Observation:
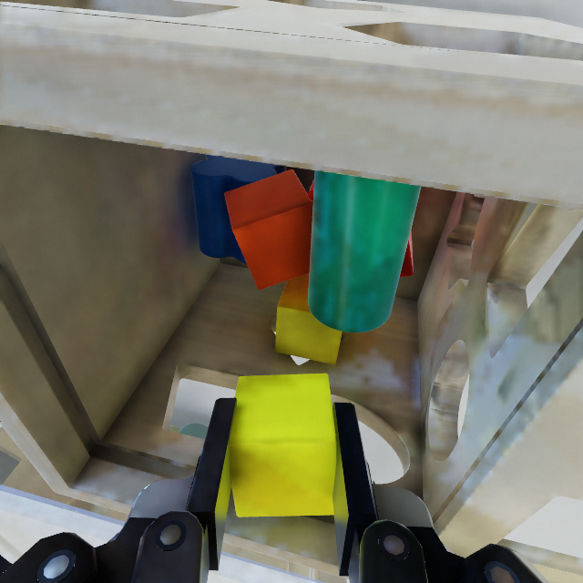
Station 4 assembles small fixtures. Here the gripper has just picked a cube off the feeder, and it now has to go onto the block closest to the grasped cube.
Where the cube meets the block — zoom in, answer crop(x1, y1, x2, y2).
crop(160, 200, 480, 520)
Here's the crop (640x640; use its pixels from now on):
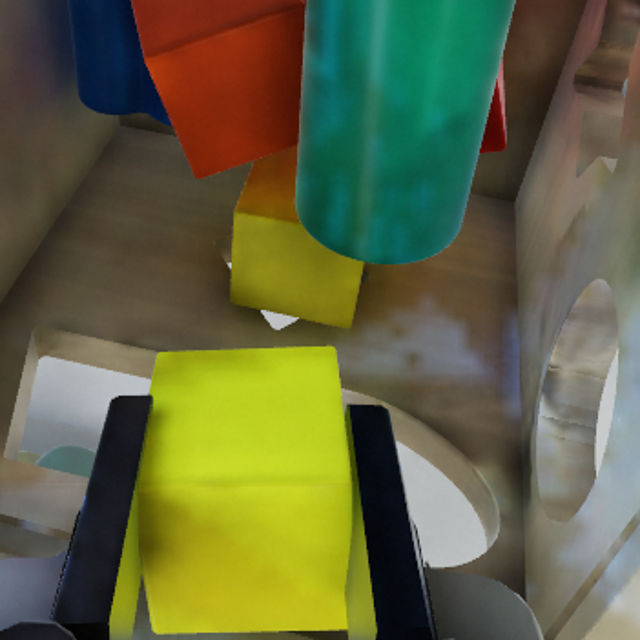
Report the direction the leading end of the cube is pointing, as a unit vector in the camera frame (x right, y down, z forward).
[0.01, -0.43, 0.90]
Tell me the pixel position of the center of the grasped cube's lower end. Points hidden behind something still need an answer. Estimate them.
(251, 415)
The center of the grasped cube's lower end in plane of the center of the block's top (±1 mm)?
no
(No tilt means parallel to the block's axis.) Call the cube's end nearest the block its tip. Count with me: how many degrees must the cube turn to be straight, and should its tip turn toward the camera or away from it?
15.8 degrees, toward the camera.
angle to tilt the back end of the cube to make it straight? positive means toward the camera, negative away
-15.8°
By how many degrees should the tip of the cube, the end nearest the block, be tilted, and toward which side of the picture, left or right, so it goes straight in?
9.5° to the right
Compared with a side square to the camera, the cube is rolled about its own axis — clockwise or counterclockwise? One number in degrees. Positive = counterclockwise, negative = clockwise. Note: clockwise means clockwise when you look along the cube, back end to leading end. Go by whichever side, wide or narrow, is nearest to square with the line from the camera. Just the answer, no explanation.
+5.0
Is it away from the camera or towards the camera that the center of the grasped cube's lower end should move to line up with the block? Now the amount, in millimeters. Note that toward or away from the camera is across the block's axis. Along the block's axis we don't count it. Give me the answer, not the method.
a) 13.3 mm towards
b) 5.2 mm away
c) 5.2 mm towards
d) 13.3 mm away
b
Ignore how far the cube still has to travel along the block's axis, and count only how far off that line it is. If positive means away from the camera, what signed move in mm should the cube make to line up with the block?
+5.2 mm
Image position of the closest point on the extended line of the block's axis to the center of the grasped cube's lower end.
(250, 432)
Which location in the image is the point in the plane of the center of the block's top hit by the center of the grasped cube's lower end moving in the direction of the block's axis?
(295, 256)
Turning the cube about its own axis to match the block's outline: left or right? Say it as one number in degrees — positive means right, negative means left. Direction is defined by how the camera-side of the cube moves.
+7.9
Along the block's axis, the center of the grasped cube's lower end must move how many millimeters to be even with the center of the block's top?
40.4 mm
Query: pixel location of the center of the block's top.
(294, 273)
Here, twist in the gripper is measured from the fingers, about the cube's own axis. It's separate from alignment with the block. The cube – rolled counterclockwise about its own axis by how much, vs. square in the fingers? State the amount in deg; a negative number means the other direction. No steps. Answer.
+5.9
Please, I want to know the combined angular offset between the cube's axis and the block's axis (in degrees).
18.4
